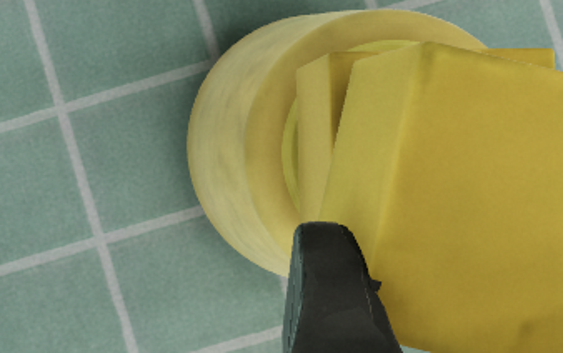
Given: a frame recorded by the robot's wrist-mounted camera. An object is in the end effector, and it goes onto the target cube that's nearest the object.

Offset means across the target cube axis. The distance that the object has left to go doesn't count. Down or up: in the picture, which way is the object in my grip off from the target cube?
down
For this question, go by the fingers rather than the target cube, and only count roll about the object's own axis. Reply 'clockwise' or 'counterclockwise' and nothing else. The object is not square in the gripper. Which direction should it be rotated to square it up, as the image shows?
counterclockwise
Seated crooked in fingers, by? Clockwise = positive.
+12°
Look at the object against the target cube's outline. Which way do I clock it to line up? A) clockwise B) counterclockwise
B
